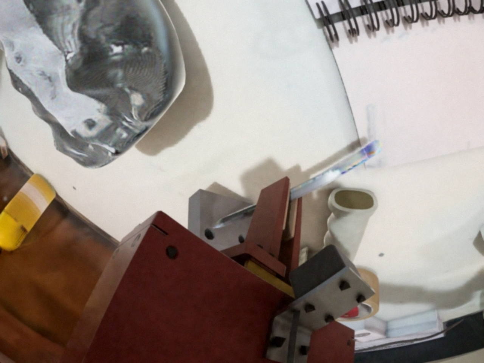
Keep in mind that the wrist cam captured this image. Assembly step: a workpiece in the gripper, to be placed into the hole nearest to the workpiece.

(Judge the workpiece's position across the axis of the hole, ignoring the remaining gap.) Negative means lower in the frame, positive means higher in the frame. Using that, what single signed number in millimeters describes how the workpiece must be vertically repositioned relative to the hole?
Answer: -4.0 mm
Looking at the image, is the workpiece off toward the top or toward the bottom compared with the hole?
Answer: It's off toward the top of the image.
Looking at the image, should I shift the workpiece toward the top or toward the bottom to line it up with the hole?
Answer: Shift it toward the bottom of the image.
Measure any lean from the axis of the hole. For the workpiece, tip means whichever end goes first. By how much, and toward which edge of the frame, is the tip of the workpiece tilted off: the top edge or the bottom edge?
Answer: 4° toward the top edge
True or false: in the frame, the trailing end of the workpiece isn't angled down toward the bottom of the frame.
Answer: False
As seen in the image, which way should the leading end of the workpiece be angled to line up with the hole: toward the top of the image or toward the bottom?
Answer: bottom
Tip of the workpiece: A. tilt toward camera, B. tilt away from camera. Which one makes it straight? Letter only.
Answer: B
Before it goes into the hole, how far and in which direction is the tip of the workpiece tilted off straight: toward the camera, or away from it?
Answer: 3° toward the camera
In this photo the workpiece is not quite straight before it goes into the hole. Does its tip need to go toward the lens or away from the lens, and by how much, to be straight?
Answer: Away from the lens, 3°
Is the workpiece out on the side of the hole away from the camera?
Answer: Yes
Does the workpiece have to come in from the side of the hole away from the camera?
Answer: Yes
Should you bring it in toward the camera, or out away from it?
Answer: In toward the camera
